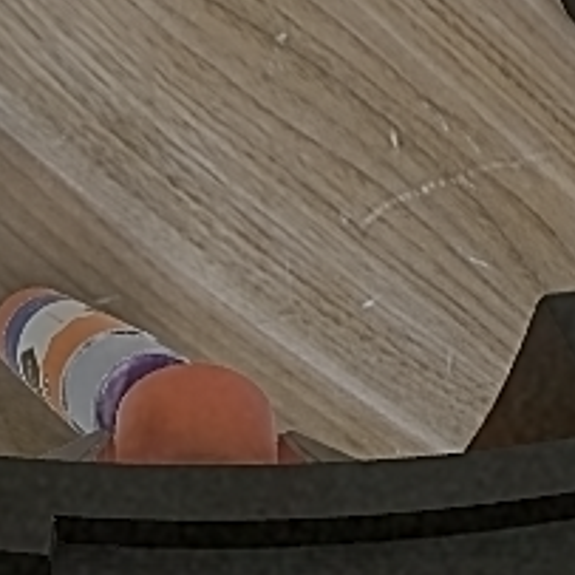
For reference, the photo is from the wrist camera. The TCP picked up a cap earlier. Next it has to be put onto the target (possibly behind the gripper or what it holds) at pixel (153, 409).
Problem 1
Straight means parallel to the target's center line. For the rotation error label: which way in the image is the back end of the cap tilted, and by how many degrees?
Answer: Left, 20°
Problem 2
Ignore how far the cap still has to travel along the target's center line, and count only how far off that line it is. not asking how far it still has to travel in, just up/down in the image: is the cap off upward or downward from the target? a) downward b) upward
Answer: b
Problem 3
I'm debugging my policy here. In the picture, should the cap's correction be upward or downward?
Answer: Downward
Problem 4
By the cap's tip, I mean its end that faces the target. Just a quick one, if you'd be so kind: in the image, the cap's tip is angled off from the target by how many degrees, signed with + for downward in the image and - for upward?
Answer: -22°
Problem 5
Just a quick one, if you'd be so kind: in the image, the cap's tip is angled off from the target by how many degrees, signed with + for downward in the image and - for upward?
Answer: -22°
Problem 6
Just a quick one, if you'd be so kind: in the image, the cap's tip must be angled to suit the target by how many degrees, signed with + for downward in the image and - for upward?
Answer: +22°
